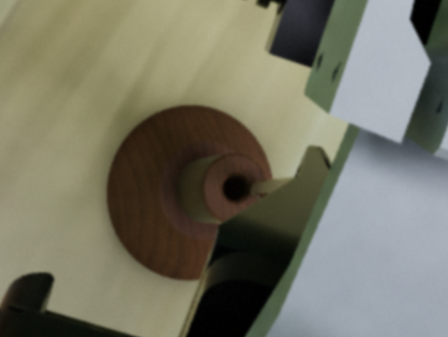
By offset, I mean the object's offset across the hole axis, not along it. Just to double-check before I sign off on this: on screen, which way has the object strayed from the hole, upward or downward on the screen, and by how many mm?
Downward, 1.2 mm

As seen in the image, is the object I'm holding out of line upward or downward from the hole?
downward

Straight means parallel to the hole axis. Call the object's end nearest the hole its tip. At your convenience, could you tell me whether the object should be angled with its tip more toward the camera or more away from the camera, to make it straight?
Toward

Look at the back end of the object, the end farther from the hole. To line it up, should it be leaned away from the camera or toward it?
Away

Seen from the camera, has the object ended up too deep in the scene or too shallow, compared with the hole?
Too deep

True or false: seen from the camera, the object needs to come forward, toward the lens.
True
